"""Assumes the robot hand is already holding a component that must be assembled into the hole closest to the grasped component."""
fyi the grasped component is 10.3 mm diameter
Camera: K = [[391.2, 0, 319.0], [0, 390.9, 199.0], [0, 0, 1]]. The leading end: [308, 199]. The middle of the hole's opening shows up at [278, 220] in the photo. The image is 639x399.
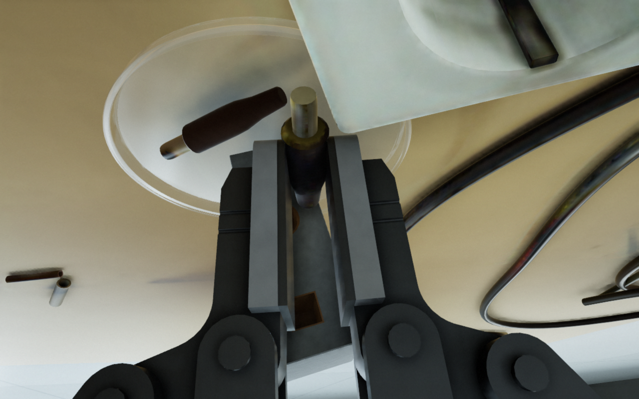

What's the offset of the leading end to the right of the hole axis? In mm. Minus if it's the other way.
+8.7
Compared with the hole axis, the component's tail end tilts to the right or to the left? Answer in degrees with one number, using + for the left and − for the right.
+1
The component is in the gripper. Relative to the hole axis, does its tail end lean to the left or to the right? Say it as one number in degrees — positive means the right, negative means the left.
-1
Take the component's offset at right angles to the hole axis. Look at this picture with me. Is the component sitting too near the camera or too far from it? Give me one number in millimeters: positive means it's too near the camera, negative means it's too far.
-1.1 mm
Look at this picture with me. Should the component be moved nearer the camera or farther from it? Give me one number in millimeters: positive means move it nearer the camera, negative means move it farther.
+1.1 mm
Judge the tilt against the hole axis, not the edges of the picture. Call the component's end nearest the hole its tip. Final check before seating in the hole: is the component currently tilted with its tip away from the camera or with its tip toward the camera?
It is tilted with its tip 2° toward the camera.
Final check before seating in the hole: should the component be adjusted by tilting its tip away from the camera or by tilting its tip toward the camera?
It should be adjusted by tilting its tip 2° away from the camera.
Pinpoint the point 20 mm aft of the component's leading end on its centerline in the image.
[306, 154]
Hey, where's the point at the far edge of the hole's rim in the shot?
[277, 203]
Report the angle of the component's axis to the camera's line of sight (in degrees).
32°
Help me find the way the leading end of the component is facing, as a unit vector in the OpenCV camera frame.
[0.00, 0.53, 0.85]
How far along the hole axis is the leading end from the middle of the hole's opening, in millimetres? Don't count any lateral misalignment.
8.7 mm
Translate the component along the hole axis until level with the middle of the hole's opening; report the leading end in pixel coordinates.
[308, 214]
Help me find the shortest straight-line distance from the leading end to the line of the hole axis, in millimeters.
8.8 mm
